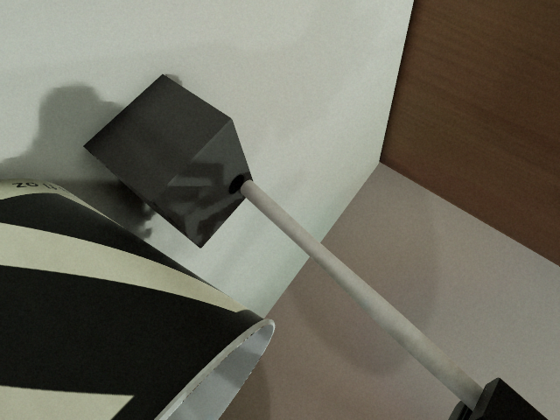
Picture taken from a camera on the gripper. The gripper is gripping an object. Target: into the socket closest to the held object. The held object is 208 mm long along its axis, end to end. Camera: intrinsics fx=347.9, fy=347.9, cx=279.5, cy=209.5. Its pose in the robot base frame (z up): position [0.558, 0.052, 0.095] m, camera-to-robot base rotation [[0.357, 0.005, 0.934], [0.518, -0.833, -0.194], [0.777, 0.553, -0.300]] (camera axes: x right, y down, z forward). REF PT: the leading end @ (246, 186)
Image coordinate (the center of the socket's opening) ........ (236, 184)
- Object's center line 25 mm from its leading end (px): (283, 220)
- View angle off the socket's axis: 64 deg
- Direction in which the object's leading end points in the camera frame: [-0.67, -0.61, 0.42]
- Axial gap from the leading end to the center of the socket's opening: 5 mm
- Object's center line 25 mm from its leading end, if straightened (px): (289, 217)
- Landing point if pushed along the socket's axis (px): (238, 181)
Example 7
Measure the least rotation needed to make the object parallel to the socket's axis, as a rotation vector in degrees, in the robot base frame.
[-5, 8, 0]
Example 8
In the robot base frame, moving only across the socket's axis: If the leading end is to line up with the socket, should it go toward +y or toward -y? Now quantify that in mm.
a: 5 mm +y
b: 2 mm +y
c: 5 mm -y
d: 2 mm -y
d
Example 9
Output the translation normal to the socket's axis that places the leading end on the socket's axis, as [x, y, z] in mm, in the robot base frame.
[-0.1, -1.8, 0.0]
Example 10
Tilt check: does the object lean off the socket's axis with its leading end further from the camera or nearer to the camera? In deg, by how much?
7 deg further
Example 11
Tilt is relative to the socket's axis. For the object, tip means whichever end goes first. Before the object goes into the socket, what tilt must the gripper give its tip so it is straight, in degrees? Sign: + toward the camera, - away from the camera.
+7°
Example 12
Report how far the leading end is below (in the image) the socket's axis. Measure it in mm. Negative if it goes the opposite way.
-2
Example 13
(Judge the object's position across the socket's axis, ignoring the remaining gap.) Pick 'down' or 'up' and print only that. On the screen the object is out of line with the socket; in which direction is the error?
up
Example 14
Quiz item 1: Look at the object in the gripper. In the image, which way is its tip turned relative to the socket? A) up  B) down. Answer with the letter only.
A
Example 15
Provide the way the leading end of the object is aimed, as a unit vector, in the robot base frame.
[0.15, 0.08, -0.99]
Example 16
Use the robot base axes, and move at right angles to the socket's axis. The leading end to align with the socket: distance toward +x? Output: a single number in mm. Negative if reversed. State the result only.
0
